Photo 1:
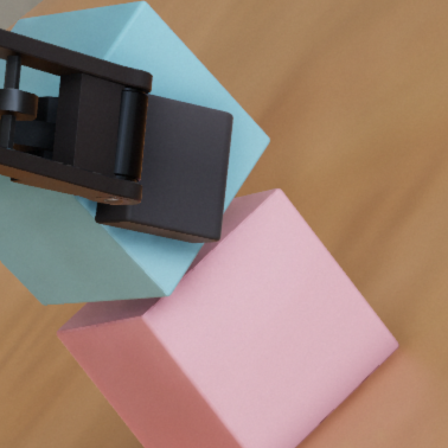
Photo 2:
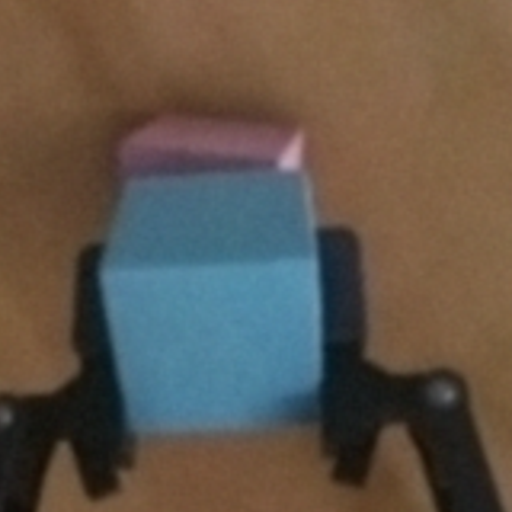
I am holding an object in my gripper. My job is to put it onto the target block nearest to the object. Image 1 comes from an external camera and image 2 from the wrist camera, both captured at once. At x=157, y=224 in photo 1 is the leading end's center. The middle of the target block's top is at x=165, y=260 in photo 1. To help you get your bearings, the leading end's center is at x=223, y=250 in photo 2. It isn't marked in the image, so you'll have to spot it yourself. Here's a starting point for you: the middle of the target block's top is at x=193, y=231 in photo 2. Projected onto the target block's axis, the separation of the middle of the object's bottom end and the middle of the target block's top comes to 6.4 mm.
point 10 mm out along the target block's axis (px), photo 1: x=124, y=207
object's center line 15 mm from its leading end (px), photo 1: x=93, y=155
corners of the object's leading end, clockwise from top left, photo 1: x=144, y=153, x=273, y=139, x=171, y=298, x=42, y=307
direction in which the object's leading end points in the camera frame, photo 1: [0.62, 0.66, 0.43]
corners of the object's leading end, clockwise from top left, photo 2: x=125, y=177, x=305, y=166, x=312, y=316, x=148, y=325
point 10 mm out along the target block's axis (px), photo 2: x=179, y=248
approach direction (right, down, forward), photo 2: [0.23, -0.22, 0.95]
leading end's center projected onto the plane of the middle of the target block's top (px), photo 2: x=230, y=239
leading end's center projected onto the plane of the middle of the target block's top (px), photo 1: x=183, y=258
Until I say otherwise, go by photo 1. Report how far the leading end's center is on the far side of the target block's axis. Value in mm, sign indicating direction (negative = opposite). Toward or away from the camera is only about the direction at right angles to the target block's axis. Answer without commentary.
-6.6
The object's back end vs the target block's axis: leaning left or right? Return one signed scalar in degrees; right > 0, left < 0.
-5
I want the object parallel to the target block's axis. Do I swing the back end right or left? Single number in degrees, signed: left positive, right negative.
-5
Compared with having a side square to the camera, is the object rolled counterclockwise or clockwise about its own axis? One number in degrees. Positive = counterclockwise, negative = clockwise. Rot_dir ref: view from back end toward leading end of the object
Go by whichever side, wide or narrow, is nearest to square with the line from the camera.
29
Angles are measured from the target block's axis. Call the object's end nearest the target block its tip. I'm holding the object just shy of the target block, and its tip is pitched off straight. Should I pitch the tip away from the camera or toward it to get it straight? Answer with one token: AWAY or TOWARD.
TOWARD
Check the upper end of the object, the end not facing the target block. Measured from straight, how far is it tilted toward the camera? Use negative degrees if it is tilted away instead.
14°
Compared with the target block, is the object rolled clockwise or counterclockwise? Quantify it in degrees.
7° counterclockwise
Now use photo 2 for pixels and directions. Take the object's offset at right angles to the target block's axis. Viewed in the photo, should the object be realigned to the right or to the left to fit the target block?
Left
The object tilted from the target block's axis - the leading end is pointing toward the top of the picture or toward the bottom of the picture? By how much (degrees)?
11° up
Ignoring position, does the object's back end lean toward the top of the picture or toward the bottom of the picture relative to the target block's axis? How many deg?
11° down
